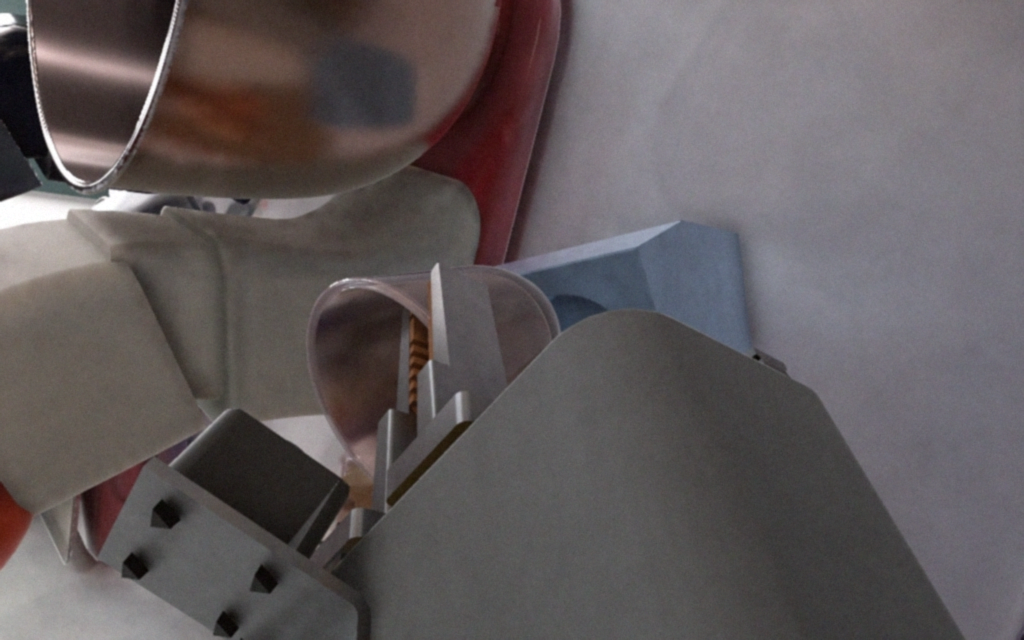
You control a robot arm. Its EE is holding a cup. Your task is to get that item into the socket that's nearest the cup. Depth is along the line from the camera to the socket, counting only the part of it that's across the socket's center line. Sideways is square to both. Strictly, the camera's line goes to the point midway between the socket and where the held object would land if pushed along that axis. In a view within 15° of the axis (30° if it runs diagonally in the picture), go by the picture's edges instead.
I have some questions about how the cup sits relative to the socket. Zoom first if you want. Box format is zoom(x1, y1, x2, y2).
zoom(250, 0, 750, 500)
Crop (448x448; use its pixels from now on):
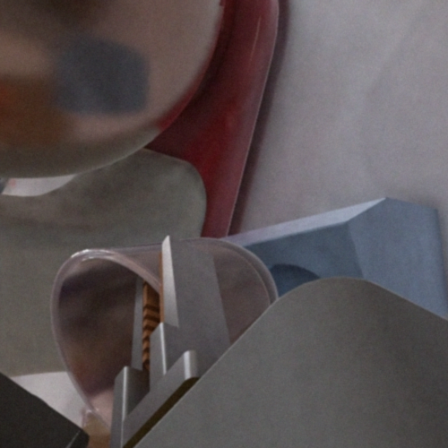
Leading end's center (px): (237, 290)
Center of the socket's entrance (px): (293, 325)
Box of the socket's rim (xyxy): [241, 263, 353, 383]
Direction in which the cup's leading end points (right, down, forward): [0.60, -0.34, 0.73]
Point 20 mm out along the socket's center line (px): (268, 344)
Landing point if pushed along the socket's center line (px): (268, 272)
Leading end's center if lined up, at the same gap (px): (265, 347)
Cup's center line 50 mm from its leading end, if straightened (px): (149, 343)
